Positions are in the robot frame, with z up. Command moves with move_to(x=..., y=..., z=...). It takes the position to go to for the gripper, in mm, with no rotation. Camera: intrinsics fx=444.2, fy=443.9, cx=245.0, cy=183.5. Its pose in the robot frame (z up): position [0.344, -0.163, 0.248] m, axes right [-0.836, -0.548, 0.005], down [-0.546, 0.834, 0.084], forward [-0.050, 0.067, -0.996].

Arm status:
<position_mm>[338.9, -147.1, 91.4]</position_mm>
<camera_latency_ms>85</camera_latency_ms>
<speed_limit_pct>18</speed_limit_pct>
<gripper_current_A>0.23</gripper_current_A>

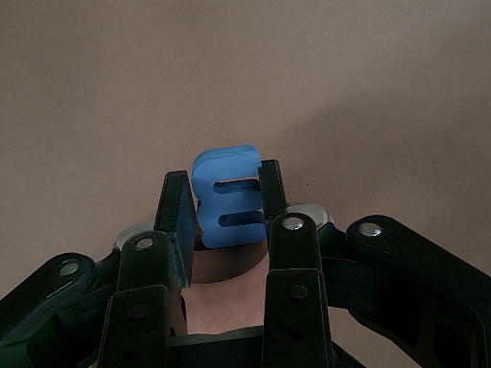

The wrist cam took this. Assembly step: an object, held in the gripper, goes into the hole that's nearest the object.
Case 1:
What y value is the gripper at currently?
-147.1 mm
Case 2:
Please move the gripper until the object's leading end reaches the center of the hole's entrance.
move_to(x=345.9, y=-141.3, z=89.8)
